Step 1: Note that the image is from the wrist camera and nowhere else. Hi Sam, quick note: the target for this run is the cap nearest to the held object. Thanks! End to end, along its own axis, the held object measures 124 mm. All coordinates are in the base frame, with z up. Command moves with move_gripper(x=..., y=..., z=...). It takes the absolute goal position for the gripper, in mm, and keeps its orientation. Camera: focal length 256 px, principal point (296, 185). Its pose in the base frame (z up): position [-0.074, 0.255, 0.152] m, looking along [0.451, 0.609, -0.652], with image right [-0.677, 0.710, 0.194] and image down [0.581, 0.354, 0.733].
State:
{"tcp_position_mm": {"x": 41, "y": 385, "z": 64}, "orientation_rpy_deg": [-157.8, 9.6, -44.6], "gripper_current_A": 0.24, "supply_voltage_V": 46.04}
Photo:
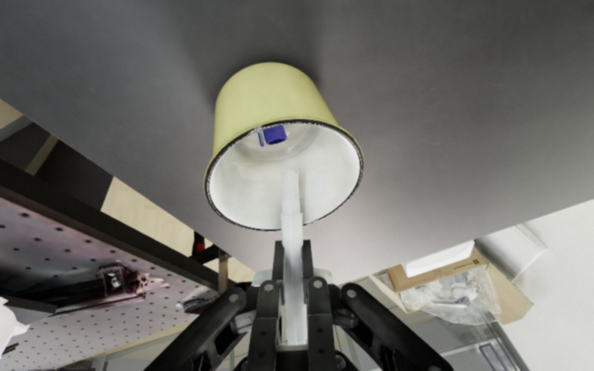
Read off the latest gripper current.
0.24 A

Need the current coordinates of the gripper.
{"x": 41, "y": 385, "z": 64}
